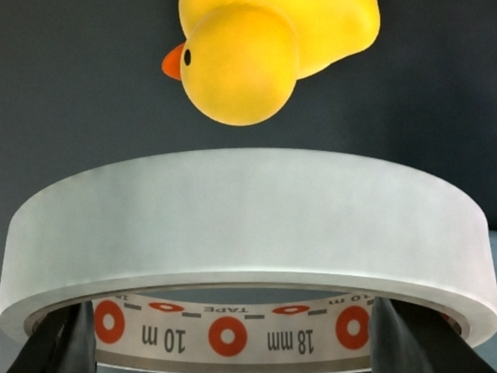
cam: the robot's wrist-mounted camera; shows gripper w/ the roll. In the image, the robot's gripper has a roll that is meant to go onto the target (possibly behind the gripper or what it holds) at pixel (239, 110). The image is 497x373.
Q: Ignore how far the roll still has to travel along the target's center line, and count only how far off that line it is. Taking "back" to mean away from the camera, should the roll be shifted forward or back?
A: back
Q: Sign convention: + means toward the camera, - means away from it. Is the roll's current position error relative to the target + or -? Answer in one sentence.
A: The error is +.
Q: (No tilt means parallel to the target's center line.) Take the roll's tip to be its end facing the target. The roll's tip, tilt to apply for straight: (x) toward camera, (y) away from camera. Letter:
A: y
